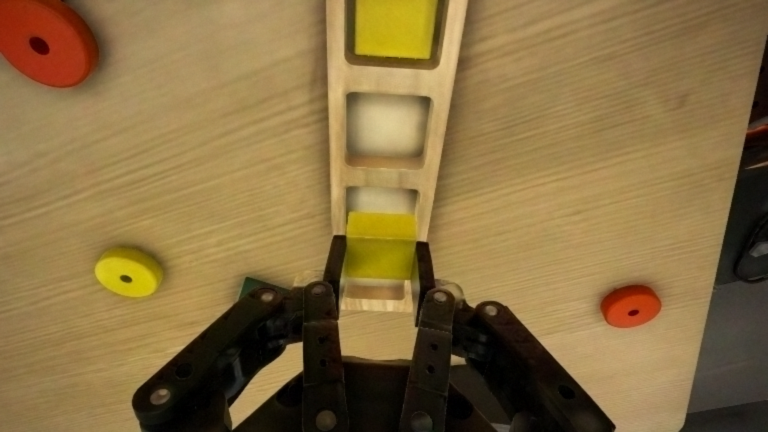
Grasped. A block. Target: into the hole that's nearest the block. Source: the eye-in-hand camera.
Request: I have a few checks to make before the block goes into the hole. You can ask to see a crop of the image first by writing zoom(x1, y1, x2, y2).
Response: zoom(300, 140, 470, 310)
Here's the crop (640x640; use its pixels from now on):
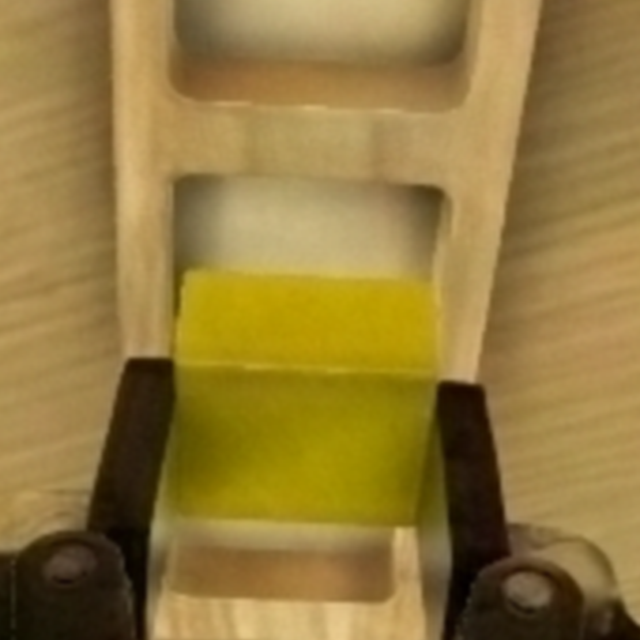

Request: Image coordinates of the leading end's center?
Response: (305, 354)

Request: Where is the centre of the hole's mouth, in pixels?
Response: (304, 289)

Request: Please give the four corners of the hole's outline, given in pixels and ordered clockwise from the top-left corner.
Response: (167, 172), (457, 187), (426, 393), (165, 382)

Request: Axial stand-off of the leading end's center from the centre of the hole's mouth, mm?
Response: 19 mm

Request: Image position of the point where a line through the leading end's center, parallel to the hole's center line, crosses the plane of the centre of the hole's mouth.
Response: (305, 261)

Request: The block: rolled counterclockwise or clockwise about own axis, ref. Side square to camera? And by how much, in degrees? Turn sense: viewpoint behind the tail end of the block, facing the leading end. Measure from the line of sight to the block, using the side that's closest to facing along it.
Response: 1 degree clockwise

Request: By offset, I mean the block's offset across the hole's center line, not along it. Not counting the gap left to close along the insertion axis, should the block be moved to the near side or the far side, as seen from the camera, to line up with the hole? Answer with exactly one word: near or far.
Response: far

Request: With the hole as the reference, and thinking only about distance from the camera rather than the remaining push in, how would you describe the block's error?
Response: Closer to the camera than the target

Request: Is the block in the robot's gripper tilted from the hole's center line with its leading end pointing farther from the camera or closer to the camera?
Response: closer

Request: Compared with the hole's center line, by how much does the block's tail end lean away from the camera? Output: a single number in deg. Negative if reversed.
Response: 5

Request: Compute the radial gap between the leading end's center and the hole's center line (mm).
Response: 5
